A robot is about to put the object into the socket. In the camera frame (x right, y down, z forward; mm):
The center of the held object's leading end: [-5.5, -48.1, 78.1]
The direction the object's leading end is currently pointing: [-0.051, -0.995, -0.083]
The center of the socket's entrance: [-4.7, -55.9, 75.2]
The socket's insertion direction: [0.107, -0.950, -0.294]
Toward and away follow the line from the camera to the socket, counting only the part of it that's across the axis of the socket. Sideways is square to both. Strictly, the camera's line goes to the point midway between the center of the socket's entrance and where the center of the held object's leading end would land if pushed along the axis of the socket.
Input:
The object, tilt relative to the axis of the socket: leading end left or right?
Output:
left
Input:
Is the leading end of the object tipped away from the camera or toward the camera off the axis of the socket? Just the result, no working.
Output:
away
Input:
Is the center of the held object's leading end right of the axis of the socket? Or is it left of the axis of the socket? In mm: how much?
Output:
right, 0.1 mm
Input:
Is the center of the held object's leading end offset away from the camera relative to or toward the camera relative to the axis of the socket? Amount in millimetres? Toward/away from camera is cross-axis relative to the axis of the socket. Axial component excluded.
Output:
away, 0.4 mm
